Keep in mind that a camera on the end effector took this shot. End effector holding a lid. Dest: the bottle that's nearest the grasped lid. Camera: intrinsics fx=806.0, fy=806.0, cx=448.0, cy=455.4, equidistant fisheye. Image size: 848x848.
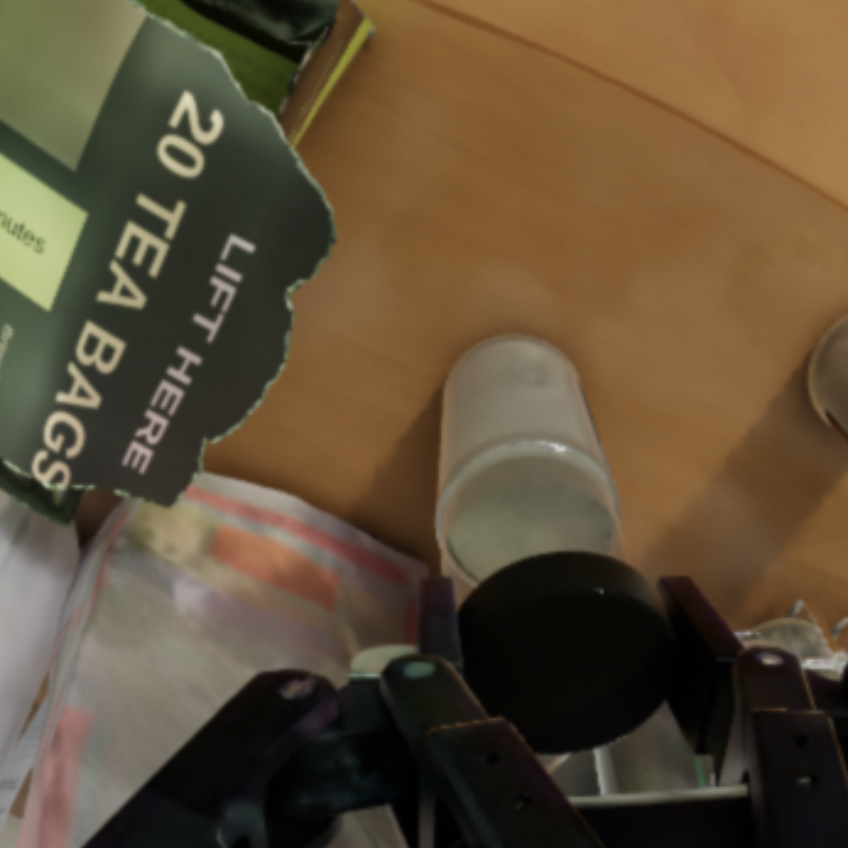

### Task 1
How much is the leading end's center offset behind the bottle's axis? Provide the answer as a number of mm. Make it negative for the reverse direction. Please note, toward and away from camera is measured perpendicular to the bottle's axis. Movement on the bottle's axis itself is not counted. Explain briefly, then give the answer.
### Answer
Leading end at (559, 640), bottle at (529, 528)
Gap along the axis ≈ 28.3 mm
Pushed straight on, it lands at (548, 562)
Its miss has a component of 36.6 px away from the viewer
Scale that way ≈ 3.58 px/mm
Offset = 36.6 / 3.58 = 10.2 mm
Answer: 10.2
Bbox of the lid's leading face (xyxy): [449, 549, 666, 716]
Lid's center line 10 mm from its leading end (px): (565, 673)
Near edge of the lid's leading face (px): (548, 551)
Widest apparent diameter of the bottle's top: 185 px
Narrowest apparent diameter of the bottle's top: 155 px
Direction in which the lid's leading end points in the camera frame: [-0.01, -0.46, 0.89]
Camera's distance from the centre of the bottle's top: 18.4 cm
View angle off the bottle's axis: 33°
